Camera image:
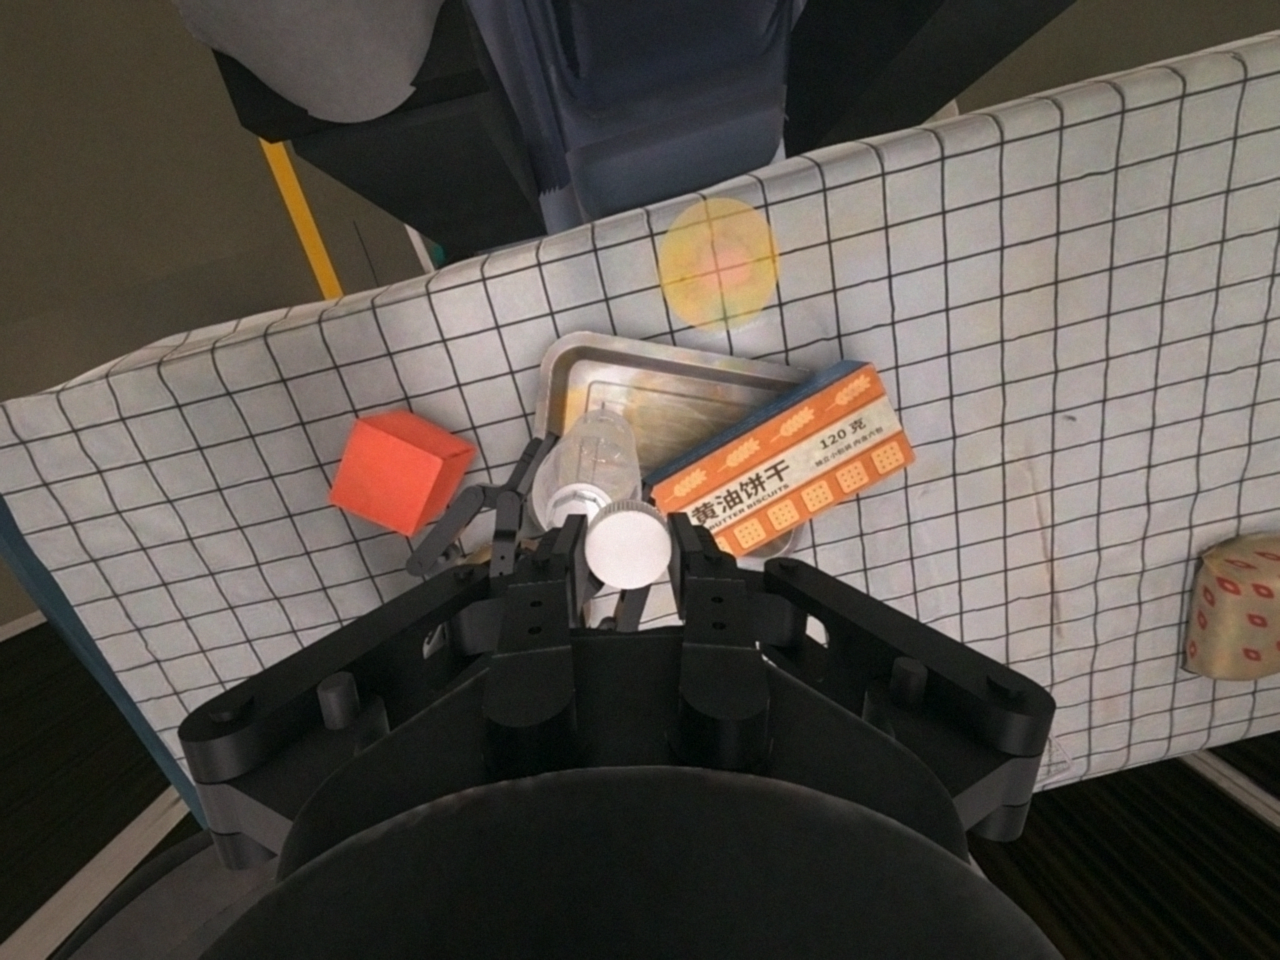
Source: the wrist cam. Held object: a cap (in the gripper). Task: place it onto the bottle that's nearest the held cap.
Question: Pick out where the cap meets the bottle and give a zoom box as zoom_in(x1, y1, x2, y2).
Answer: zoom_in(490, 390, 750, 650)
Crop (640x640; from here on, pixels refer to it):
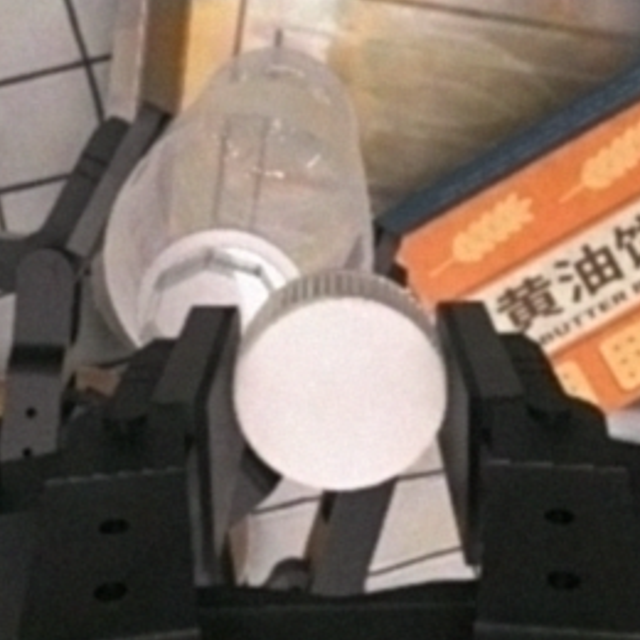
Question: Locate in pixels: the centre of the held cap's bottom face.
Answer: (340, 362)
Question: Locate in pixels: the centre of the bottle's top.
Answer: (211, 333)
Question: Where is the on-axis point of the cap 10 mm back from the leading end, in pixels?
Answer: (340, 390)
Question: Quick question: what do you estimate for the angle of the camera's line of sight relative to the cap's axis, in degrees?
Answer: 22
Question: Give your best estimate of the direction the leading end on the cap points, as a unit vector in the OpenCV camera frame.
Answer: [-0.03, -0.26, 0.96]
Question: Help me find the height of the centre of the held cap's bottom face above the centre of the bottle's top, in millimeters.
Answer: 21.3
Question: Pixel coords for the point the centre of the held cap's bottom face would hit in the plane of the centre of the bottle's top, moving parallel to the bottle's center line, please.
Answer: (338, 312)
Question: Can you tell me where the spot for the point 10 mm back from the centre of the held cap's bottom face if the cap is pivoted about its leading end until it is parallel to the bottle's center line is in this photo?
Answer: (340, 390)
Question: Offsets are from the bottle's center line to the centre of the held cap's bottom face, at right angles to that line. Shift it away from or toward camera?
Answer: Away
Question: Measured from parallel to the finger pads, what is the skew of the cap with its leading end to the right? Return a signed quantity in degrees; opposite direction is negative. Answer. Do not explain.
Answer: 0
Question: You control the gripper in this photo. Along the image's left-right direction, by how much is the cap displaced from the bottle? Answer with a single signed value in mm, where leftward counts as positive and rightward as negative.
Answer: -20.2 mm
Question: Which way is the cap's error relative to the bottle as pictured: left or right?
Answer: Right
